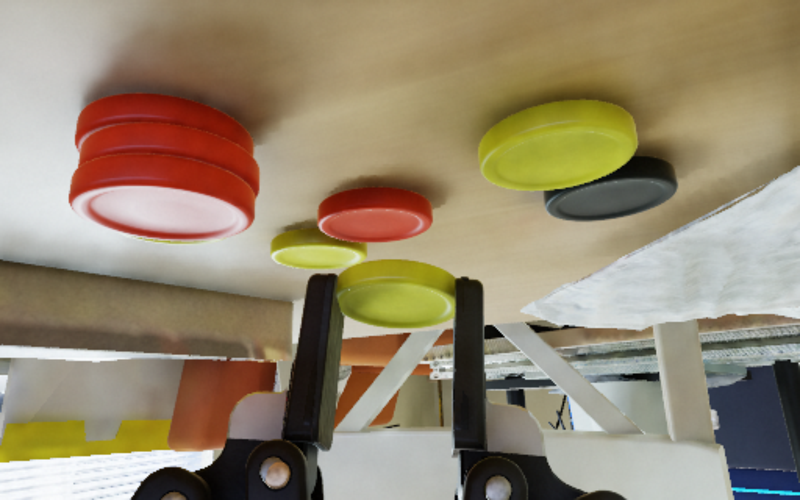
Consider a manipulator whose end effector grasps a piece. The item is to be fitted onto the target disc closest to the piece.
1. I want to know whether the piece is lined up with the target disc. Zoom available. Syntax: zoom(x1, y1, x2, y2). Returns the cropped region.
zoom(290, 120, 610, 440)
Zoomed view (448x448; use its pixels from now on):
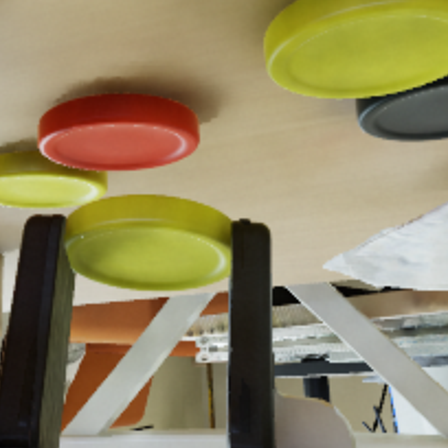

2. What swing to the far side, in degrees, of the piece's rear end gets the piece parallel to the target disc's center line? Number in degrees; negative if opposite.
12

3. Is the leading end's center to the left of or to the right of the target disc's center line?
right

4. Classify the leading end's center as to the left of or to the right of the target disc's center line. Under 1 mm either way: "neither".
right

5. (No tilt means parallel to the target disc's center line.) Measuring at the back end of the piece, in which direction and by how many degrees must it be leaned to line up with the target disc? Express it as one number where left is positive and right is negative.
-5°

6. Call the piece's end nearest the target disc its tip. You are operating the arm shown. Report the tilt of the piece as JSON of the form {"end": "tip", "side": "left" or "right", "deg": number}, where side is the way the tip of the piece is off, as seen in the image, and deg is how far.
{"end": "tip", "side": "right", "deg": 5}

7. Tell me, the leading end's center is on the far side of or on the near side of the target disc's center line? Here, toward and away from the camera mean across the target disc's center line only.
near side

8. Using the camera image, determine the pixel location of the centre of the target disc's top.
(119, 149)

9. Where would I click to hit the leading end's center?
(151, 232)

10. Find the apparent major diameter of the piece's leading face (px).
179 px

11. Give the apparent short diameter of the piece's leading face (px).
74 px

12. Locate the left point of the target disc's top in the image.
(38, 152)

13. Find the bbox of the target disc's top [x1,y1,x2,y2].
[38, 120, 200, 172]

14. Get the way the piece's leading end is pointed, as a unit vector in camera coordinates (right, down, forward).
[0.04, -0.88, 0.47]

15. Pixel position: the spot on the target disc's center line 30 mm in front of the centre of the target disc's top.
(123, 301)

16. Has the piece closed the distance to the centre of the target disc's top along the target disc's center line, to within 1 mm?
no

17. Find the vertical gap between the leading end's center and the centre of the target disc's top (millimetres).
19.0 mm

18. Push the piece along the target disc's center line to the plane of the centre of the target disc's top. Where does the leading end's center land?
(147, 132)

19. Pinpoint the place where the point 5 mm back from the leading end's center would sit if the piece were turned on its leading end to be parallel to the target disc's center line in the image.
(152, 260)

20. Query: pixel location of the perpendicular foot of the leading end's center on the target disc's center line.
(122, 243)
